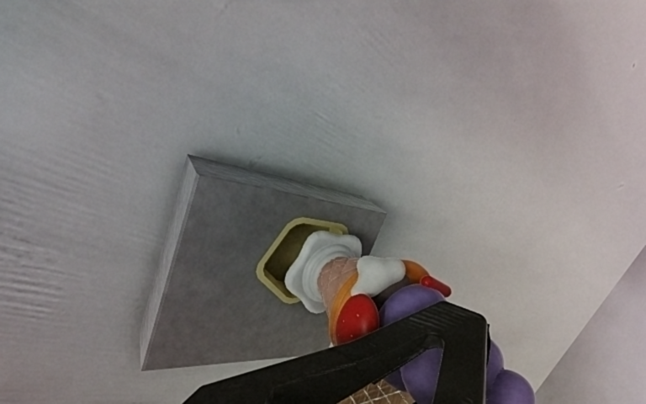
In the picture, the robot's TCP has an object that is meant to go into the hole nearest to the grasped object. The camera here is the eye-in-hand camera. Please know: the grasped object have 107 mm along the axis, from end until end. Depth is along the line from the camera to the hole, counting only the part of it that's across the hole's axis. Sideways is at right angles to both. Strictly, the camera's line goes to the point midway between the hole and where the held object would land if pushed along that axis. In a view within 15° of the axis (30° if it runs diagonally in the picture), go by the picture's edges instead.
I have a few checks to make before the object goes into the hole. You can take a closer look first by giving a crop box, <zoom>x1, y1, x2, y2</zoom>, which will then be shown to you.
<zoom>240, 54, 590, 404</zoom>
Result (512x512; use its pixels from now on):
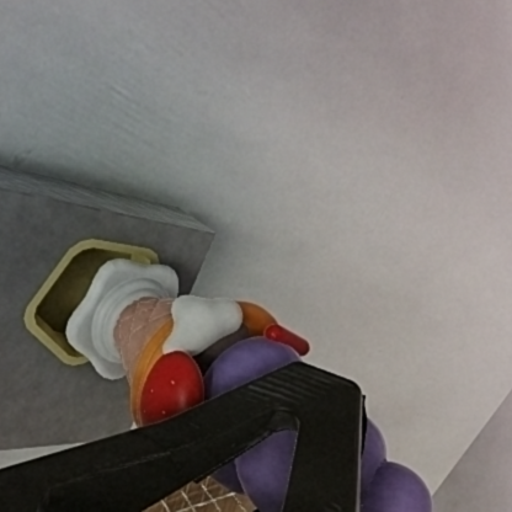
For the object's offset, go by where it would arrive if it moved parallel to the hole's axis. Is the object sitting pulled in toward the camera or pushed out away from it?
Pushed out away from the camera, 5 mm.
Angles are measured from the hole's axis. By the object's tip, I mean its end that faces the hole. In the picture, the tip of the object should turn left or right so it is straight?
right
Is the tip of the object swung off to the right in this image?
No.
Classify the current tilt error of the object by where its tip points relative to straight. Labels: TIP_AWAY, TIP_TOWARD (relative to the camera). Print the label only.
TIP_AWAY
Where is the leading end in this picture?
(125, 315)
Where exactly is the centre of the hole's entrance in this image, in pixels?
(98, 302)
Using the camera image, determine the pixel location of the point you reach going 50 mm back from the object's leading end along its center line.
(228, 392)
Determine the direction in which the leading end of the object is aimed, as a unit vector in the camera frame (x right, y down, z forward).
[-0.51, -0.22, 0.83]
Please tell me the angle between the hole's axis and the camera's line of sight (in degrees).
42°
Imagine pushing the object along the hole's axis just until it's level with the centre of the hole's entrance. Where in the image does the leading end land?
(115, 303)
